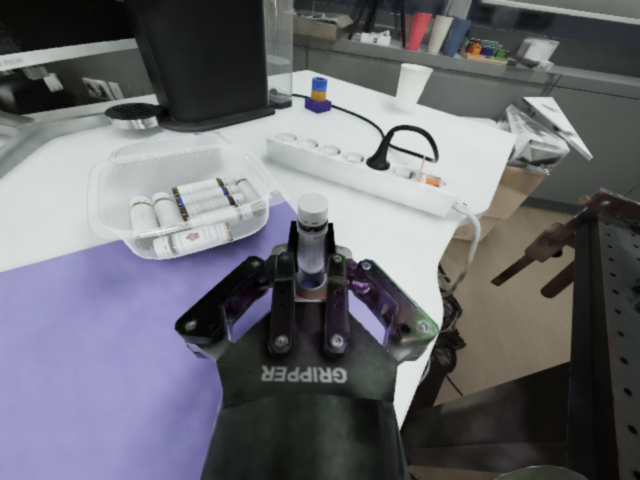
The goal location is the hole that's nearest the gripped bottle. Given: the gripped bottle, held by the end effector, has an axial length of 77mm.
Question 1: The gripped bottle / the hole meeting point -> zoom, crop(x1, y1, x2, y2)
crop(230, 180, 380, 330)
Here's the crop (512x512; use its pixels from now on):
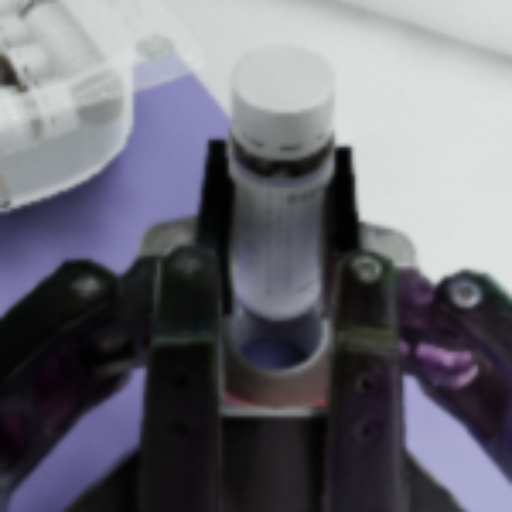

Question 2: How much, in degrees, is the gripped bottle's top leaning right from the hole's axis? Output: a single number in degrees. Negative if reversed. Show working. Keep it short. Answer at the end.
Leading end at [277, 291]
50 mm back along its center line: [280, 167]
If it were straight, that would be at [294, 159]
The difference has a component of 12.2 px left
At about 4.39 px/mm, that's 12.2 / 4.39 = 2.8 mm
Its top leans asin(2.8 / 50) = 3° that way, so its leading end points right
Answer: -3

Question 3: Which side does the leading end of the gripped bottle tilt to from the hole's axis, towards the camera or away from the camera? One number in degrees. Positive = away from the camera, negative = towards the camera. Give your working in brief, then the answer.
If it were straight, the gripped bottle would be seen about 37° from end-on
It's seen about 34° from end-on
Its top leans 37 - 34 = 3° towards the camera, so its leading end points away from the camera
Answer: +3

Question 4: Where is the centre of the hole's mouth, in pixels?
[278, 329]

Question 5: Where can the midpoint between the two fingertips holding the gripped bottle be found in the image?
[280, 174]

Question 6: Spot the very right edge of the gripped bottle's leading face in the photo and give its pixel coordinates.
[319, 295]

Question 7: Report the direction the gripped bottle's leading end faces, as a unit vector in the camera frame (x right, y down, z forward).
[-0.04, 0.64, 0.76]

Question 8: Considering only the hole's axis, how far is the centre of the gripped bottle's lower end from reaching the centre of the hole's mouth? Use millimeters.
19.0 mm

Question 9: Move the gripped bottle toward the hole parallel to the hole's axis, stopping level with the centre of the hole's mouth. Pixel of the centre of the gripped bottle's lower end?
[272, 330]

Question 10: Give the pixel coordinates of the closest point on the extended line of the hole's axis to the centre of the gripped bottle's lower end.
[283, 290]

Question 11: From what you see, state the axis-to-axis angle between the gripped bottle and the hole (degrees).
5 degrees
